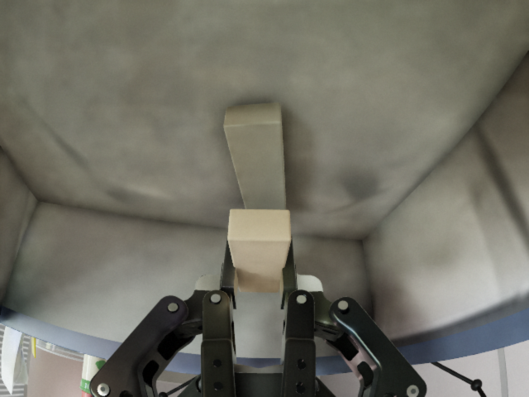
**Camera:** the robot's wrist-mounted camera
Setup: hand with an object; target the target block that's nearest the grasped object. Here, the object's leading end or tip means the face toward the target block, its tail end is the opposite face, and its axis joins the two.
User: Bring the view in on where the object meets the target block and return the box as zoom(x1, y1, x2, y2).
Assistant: zoom(140, 40, 420, 320)
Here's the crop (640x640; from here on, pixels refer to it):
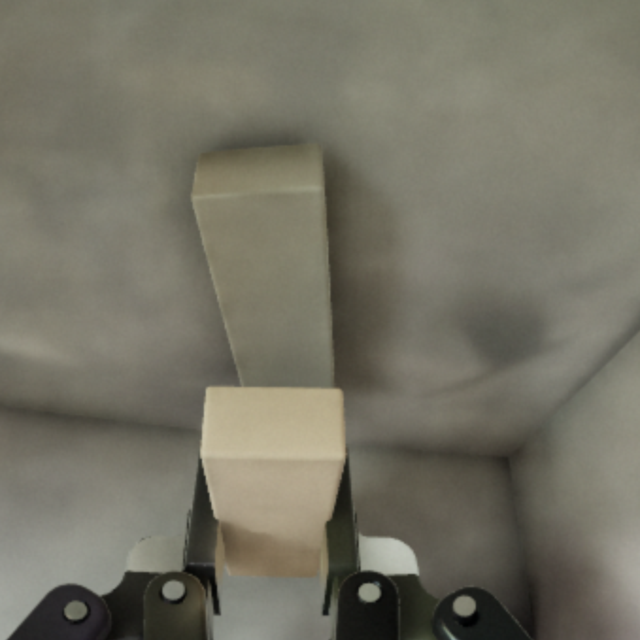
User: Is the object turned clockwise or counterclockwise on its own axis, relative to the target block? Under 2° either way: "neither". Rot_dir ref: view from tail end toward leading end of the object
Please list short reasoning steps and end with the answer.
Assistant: Across its leading end, its midline runs from (220, 473) to (327, 474)
Matched to the target block, that would run from (220, 475) to (327, 472)
So it's rolled about 6° clockwise
Answer: Clockwise
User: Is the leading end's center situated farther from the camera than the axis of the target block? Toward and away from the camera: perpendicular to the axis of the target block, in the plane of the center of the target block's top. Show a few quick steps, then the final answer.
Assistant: Leading end at (273, 474), target block at (276, 318)
Gap along the axis ≈ 28.2 mm
Pushed straight on, it lands at (275, 372)
Its miss has a component of 54.1 px farther from the camera
Scale that way ≈ 2.45 px/mm
Offset = 54.1 / 2.45 = 22.1 mm
Answer: Yes
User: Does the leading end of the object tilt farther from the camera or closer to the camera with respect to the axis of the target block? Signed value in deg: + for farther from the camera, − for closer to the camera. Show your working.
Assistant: Leading end at (273, 474)
10 mm back along its center line: (273, 514)
If it were straight, that would be at (272, 514)
The difference has a component of 0.2 px closer to the camera
At about 1.55 px/mm, that's 0.2 / 1.55 = 0.1 mm
Its tail end leans asin(0.1 / 10) = 1° that way, so its leading end points farther from the camera
Answer: 1
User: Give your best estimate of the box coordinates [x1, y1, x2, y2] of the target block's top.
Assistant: [187, 185, 336, 405]
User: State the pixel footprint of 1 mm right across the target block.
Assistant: 4.4
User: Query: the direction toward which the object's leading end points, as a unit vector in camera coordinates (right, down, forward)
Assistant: [0.01, -0.81, 0.58]
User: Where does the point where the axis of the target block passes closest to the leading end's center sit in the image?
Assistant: (274, 428)
